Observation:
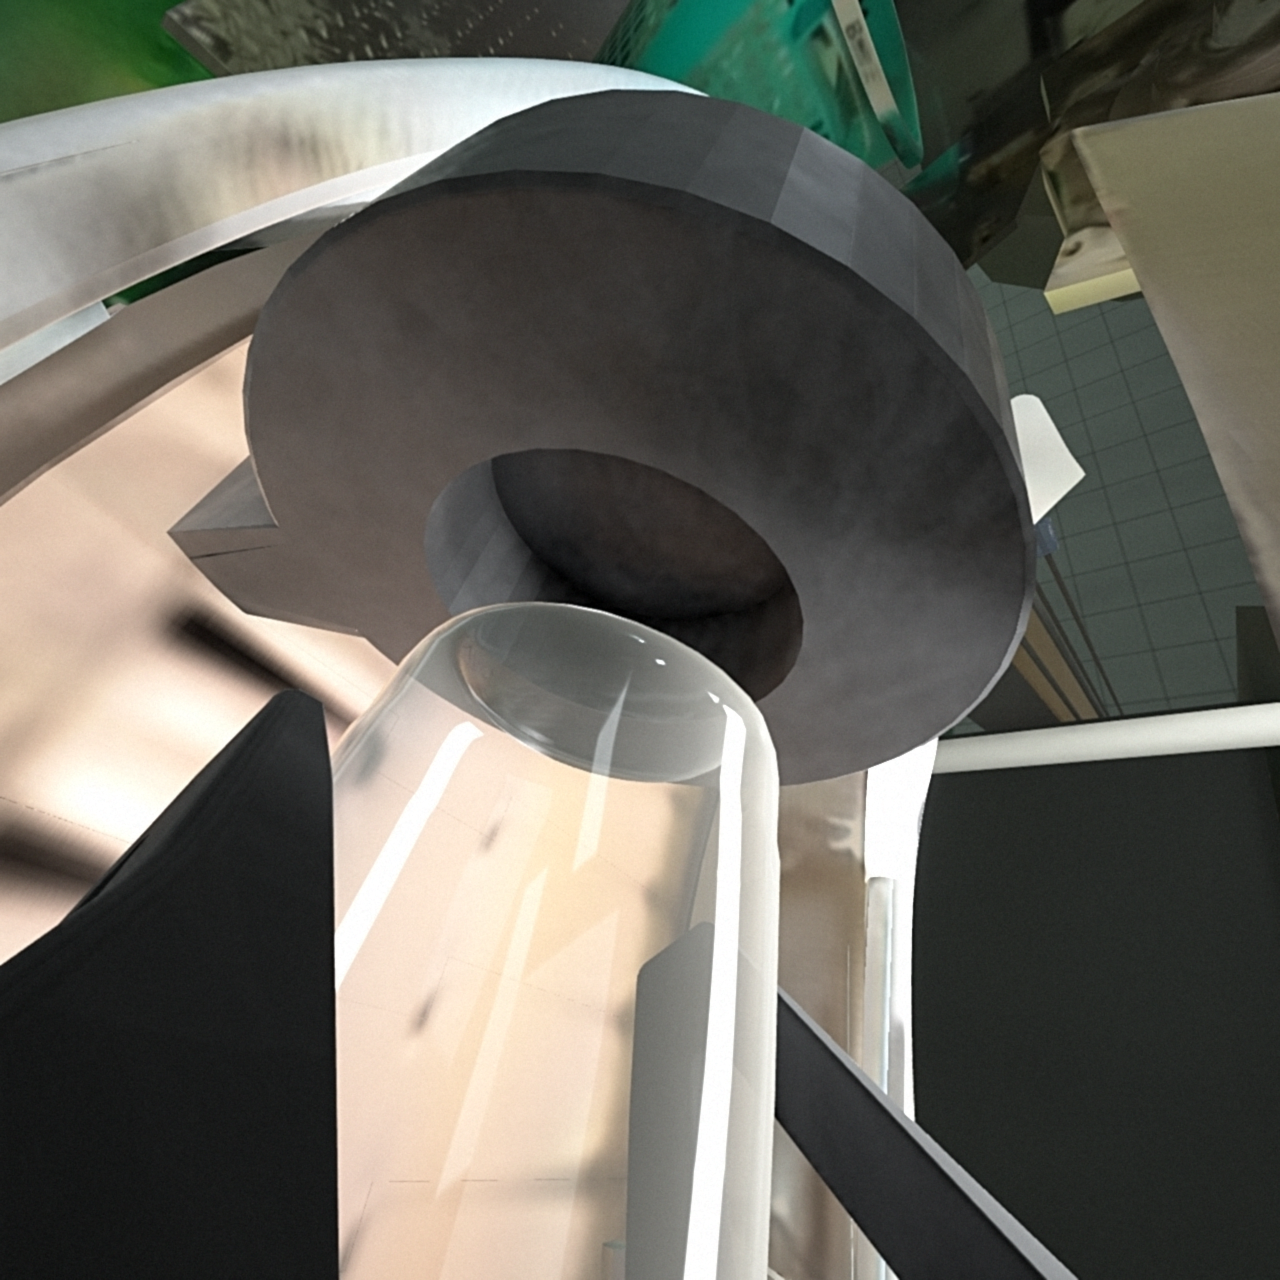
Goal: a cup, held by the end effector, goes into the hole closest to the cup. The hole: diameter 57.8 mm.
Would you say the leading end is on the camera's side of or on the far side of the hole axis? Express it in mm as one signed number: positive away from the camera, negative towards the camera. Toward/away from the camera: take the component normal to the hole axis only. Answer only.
0
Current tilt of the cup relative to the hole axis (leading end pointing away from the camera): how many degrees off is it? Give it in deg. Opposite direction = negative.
-2
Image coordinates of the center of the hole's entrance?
(606, 614)
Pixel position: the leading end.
(599, 704)
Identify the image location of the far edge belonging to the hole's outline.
(576, 703)
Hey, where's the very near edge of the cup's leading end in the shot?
(637, 613)
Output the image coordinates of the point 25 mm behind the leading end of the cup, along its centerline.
(536, 889)
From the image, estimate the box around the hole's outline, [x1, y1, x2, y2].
[423, 448, 803, 720]
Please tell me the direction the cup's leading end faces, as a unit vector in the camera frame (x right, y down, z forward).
[0.25, -0.79, 0.56]
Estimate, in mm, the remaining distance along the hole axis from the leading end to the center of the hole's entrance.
15 mm
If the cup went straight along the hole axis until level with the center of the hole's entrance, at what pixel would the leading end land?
(628, 623)
